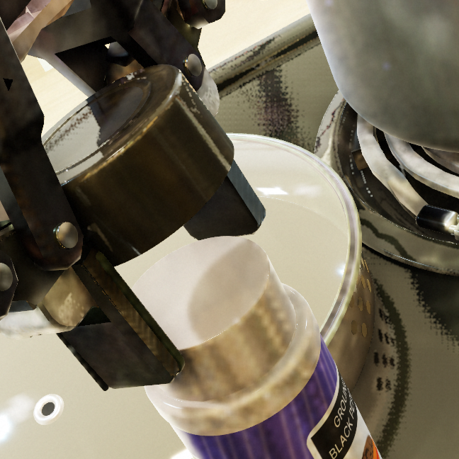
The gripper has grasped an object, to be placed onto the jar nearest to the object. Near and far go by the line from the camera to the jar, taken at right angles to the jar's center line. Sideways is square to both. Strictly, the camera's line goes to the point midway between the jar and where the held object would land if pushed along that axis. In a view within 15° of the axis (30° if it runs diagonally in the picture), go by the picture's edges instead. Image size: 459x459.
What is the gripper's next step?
Tilt the object's top 8° to the right and 9° toward the viewer, pivoting on its leading end. Move the object 2 mm to the left and 2 mm toward the viewer. Then push it straight on.
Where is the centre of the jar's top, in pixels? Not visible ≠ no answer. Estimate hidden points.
[193, 290]
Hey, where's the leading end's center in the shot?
[150, 201]
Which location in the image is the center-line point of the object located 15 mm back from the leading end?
[108, 148]
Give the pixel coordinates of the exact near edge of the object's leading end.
[169, 238]
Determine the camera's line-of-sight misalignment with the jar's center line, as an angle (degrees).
54°
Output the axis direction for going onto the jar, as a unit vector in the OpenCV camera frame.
[0.33, 0.69, 0.65]
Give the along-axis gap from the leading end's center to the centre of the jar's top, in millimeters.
25 mm
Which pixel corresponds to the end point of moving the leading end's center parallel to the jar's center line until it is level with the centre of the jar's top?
[197, 282]
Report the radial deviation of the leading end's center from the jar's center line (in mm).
3 mm
